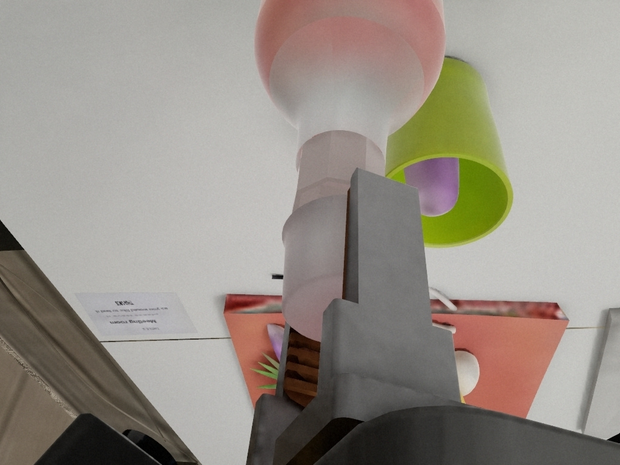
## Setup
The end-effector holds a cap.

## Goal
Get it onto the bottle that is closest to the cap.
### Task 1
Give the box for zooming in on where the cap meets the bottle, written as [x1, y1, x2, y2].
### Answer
[220, 140, 410, 330]
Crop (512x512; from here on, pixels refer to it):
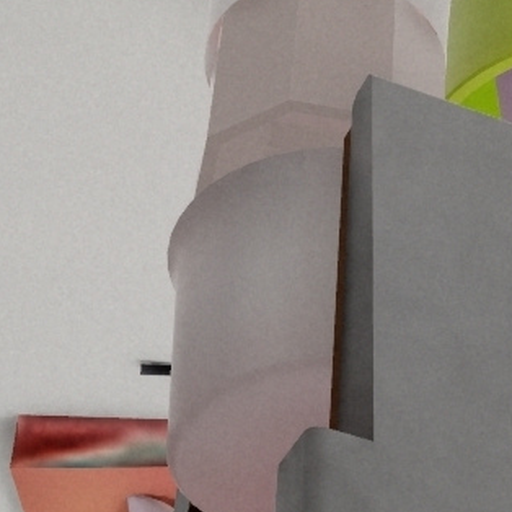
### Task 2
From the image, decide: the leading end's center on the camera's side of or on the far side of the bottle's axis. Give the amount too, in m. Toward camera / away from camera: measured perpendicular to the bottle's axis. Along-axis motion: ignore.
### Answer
0.0000 m
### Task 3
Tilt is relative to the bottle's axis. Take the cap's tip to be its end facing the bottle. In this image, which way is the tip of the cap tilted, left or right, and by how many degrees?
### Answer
Left, 4 degrees
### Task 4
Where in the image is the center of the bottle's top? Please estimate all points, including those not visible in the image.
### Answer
(315, 191)
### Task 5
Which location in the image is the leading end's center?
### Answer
(337, 264)
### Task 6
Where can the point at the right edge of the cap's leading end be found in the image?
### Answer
(507, 267)
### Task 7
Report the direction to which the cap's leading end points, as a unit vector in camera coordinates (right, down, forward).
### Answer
[0.02, -0.76, 0.64]
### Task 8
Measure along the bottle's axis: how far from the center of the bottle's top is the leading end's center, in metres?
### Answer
0.0090 m
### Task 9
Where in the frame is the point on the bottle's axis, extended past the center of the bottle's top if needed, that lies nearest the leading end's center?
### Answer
(310, 262)
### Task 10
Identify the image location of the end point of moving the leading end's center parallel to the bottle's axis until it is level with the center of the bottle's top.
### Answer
(341, 193)
